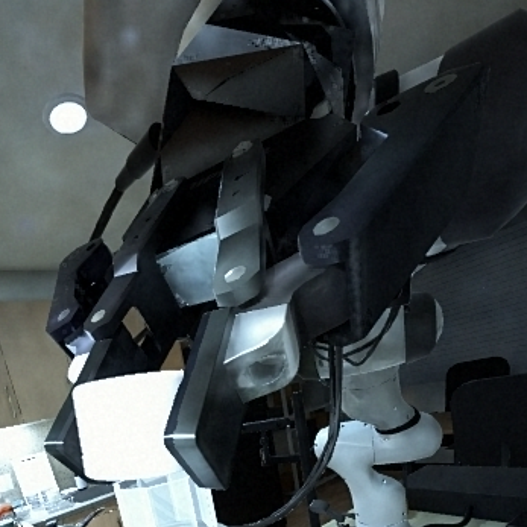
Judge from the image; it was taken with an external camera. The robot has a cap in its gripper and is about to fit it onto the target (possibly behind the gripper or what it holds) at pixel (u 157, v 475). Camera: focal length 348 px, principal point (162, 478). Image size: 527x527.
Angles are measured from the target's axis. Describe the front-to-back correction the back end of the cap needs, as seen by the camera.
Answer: Leaning away from the camera
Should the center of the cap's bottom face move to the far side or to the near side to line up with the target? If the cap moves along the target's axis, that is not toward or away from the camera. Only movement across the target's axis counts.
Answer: Far side
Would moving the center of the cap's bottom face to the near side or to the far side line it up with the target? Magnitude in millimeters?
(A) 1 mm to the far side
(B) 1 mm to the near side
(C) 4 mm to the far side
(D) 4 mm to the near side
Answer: C
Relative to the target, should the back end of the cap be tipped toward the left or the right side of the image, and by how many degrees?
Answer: Toward the left side, 6 degrees
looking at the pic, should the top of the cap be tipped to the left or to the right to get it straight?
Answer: left
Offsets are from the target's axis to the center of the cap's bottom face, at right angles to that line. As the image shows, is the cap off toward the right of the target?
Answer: No
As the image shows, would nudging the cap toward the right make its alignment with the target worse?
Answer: No
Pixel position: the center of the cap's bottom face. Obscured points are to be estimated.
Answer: (147, 464)
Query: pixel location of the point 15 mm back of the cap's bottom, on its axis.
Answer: (139, 406)
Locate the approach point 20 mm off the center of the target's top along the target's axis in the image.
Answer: (140, 402)
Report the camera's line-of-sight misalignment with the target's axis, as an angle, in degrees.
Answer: 79°
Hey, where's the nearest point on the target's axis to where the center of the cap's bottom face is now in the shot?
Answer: (154, 460)
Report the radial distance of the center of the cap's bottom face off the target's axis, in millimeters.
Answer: 5 mm
